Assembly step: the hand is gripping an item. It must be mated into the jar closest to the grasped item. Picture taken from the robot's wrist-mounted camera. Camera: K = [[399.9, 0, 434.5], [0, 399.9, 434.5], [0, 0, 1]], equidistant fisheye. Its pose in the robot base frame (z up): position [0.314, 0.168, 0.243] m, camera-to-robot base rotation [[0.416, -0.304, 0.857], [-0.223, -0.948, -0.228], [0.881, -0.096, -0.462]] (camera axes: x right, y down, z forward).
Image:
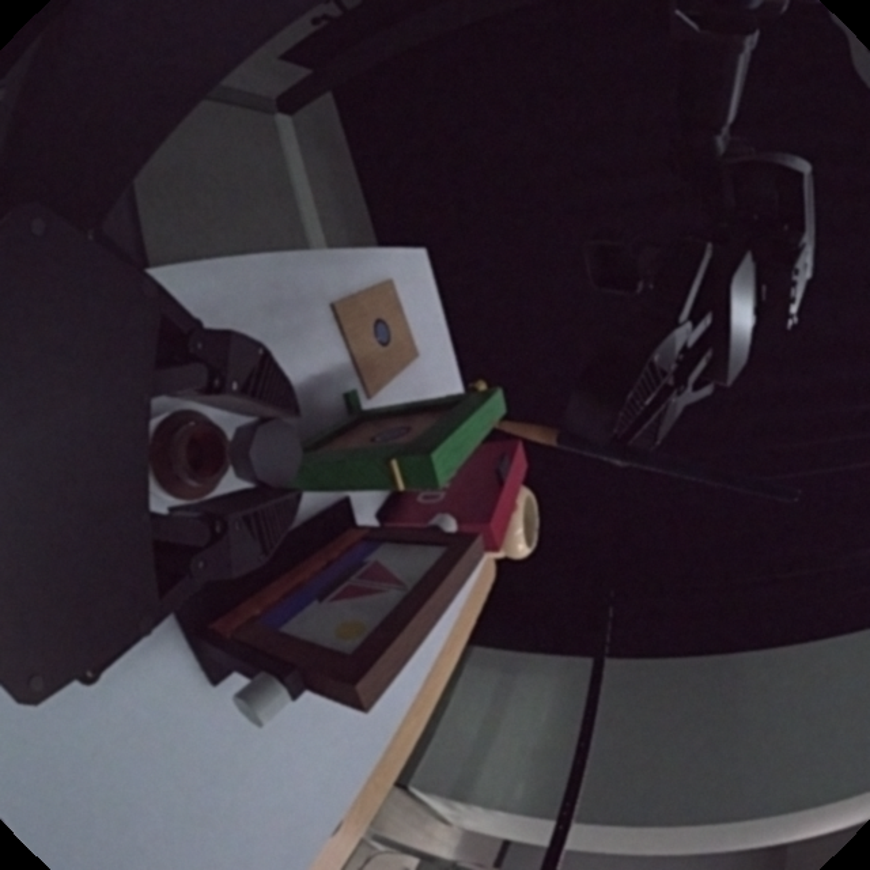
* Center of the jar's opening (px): (206, 452)
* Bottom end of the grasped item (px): (242, 452)
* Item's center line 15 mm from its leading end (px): (259, 452)
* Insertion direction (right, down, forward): [-0.88, 0.10, 0.46]
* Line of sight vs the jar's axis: 30°
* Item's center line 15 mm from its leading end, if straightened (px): (259, 450)
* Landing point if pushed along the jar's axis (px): (219, 455)

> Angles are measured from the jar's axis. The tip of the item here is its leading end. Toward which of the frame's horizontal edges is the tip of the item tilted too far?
Toward the top edge

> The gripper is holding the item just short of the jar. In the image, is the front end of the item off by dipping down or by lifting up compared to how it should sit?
up

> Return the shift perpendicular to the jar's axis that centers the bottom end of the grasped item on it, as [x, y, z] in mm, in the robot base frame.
[-7.6, 4.2, 0.0]

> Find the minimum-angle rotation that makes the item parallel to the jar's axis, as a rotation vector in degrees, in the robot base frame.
[-4, 2, 0]

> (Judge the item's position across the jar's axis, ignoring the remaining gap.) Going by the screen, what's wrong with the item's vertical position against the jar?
It's low

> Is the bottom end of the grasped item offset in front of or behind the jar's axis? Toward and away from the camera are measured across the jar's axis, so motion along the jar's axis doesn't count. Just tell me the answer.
Behind

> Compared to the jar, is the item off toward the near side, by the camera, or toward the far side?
Toward the far side, 8 mm.

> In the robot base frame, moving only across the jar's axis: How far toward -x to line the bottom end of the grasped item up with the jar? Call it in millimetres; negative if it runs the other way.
8
